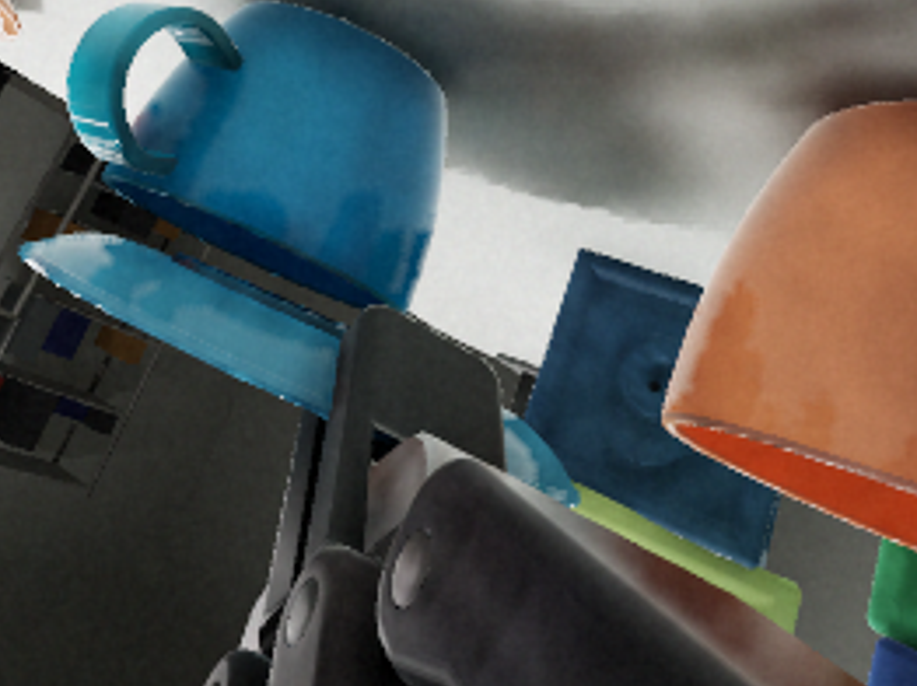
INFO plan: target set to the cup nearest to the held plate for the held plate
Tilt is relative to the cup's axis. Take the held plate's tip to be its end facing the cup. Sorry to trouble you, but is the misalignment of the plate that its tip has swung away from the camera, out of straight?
No

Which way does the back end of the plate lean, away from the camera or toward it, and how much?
Away from the camera, 3.7 degrees.

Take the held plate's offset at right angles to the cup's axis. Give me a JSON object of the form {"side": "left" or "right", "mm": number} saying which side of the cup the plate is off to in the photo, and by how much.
{"side": "right", "mm": 14.8}

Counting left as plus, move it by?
14.8 mm
